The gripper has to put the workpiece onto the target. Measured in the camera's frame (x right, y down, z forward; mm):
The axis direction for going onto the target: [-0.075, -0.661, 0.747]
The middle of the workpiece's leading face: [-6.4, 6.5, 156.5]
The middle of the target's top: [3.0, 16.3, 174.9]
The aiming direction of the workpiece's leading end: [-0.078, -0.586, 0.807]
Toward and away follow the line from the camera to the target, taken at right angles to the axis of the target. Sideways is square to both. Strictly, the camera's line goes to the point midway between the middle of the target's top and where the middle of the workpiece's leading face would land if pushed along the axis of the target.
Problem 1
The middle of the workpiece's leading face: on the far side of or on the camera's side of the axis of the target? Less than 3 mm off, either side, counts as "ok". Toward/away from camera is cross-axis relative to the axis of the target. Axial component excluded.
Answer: Camera's side
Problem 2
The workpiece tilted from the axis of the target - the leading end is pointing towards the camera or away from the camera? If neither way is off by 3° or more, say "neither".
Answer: Away
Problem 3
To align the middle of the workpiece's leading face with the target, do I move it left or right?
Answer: Right
